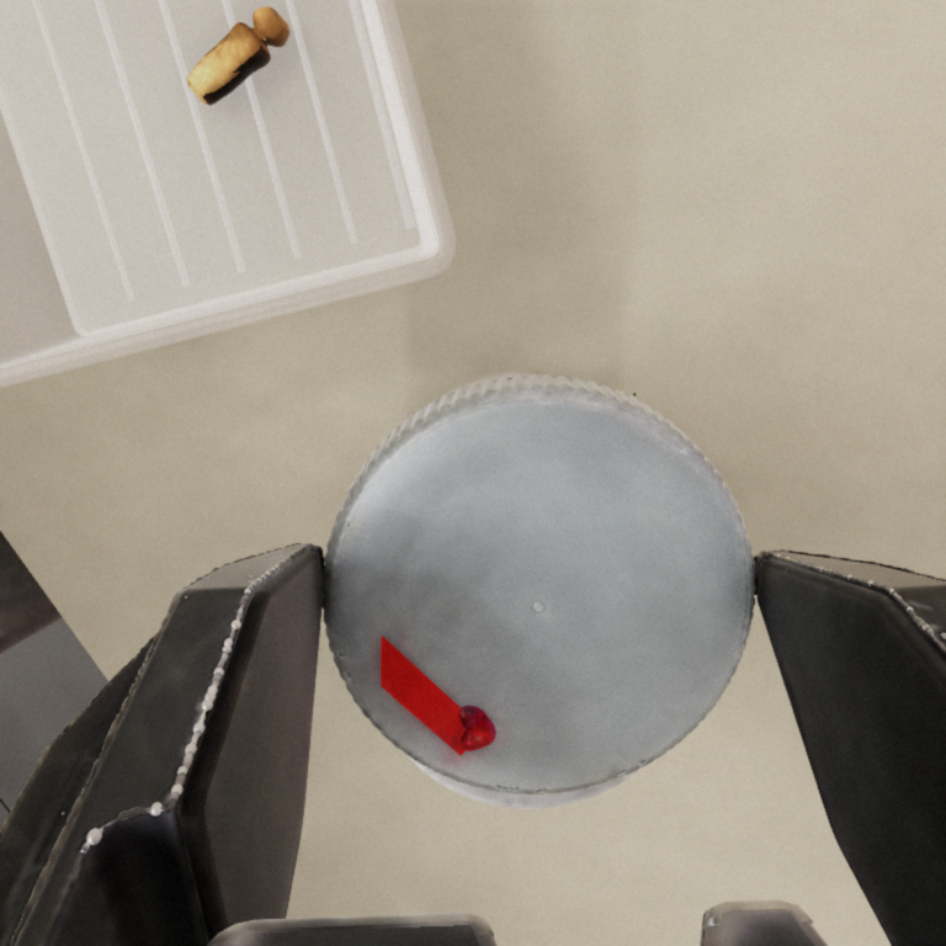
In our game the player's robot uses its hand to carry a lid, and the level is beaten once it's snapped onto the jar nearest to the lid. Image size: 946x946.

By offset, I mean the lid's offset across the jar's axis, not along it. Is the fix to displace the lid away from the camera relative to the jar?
Yes
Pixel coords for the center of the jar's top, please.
[535, 659]
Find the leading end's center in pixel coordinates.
[534, 578]
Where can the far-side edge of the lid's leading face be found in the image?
[561, 761]
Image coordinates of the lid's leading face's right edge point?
[738, 548]
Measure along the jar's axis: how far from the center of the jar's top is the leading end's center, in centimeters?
0.14 cm
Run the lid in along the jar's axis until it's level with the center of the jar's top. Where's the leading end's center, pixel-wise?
[533, 574]
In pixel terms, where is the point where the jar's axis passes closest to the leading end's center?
[535, 664]
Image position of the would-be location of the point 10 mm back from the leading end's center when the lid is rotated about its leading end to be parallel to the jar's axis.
[539, 607]
